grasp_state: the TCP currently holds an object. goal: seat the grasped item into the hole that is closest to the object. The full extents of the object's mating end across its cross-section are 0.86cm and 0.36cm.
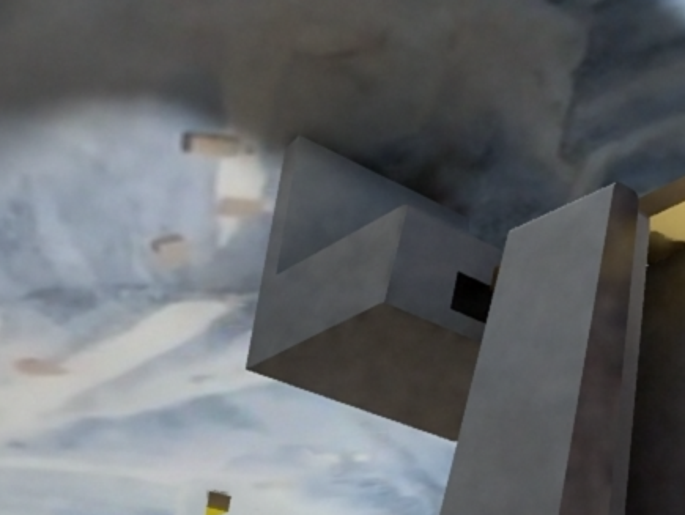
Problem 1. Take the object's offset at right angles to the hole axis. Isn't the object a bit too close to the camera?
No
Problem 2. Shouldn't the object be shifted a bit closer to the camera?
Yes
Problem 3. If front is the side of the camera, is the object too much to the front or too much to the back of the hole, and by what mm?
Too much to the back, 3.1 mm.
